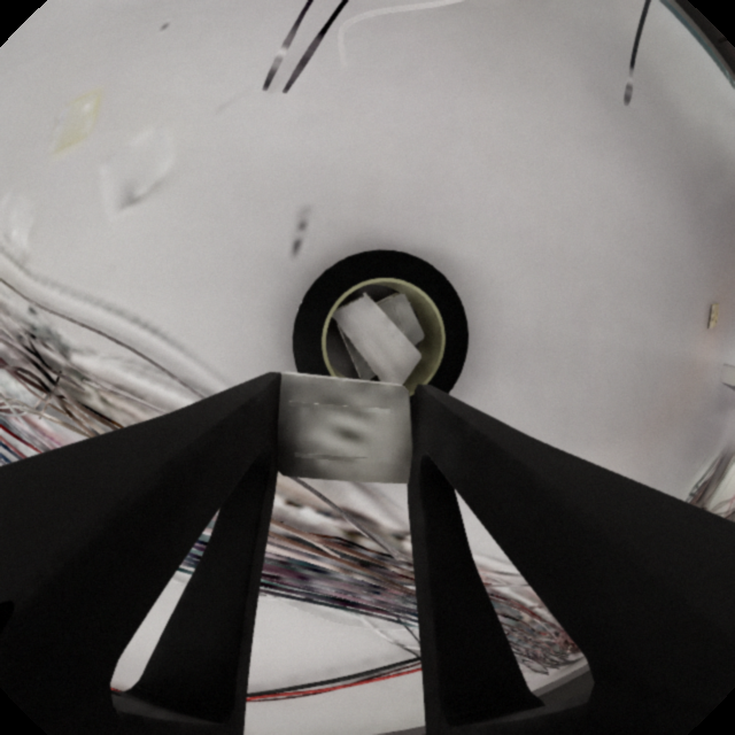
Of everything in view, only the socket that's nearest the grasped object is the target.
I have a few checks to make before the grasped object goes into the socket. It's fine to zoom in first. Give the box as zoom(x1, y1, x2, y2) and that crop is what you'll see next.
zoom(170, 100, 570, 500)
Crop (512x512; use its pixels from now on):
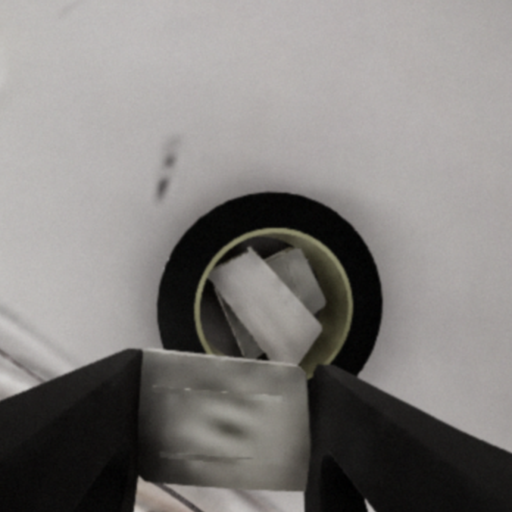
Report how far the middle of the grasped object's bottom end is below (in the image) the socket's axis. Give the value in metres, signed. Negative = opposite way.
0.0132
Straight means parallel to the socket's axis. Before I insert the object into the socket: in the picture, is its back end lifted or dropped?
Lifted
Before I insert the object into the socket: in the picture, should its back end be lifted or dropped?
Dropped
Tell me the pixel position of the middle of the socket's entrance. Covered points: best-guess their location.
(277, 310)
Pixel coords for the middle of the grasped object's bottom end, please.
(225, 415)
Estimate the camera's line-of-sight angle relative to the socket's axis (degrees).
16°
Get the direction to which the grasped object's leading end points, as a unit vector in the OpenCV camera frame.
[-0.09, -0.02, 1.00]
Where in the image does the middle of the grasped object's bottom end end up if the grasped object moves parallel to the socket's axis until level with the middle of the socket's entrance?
(209, 366)
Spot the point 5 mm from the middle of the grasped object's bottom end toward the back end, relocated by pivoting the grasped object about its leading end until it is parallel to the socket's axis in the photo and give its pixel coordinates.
(229, 426)
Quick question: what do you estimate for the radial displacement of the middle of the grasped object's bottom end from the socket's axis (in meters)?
0.0212 m
